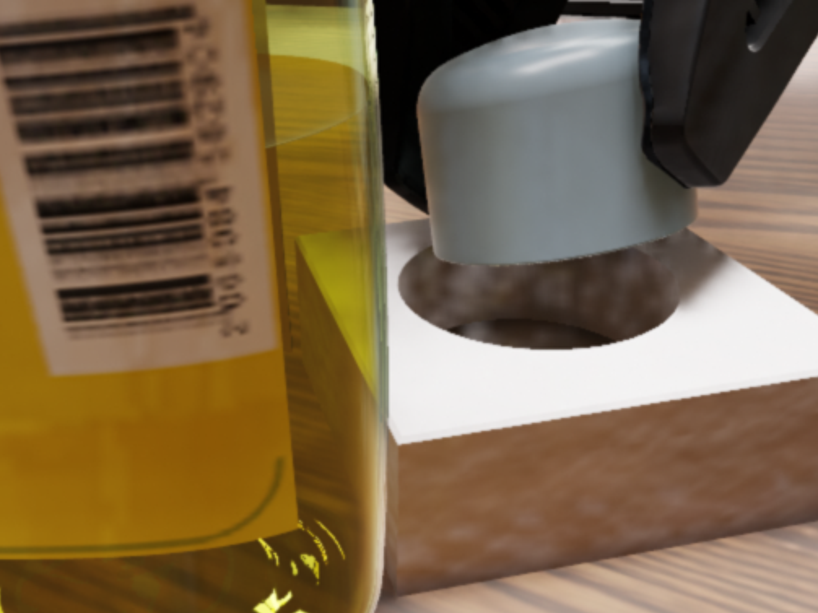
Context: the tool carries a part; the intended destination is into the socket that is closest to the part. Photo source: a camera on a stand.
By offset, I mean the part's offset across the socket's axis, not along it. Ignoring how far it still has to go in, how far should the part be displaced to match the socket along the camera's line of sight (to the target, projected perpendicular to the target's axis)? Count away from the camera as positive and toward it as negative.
-3.5 mm
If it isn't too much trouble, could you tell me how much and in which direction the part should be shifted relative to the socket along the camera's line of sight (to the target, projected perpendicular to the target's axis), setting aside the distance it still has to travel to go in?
3.5 mm toward the camera
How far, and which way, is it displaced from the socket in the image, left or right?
2.7 mm right
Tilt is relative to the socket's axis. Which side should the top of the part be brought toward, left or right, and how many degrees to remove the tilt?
Right, 11°
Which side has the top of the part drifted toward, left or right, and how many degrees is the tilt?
Left, 11°
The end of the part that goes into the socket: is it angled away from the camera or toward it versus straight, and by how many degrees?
Toward the camera, 11°
